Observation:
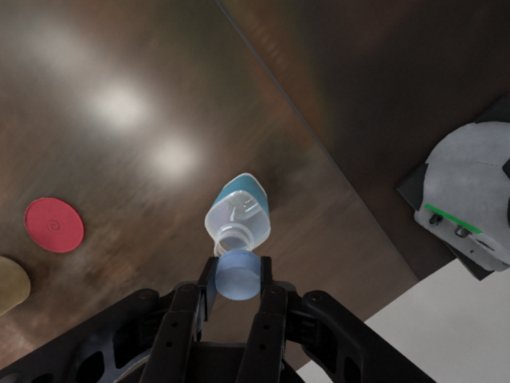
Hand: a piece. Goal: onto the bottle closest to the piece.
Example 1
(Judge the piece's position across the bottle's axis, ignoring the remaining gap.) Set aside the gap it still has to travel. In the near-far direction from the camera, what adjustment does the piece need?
Move it nearer the camera.
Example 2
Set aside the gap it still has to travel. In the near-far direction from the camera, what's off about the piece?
It's too far from the camera.
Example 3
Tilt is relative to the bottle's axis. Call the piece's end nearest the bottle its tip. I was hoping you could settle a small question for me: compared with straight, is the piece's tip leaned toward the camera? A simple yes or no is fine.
Yes
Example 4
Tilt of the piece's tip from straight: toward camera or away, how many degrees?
Toward, 11°
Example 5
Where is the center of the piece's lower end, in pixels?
(239, 266)
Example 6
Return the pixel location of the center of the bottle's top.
(231, 252)
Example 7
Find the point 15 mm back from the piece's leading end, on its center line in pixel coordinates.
(238, 283)
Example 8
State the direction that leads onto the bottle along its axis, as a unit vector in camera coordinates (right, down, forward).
[0.02, -0.26, 0.97]
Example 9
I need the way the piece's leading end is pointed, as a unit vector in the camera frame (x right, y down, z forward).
[0.02, -0.44, 0.90]
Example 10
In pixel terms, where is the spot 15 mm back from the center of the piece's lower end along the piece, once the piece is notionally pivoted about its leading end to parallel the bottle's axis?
(238, 280)
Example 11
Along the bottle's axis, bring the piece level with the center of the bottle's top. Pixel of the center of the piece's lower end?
(241, 255)
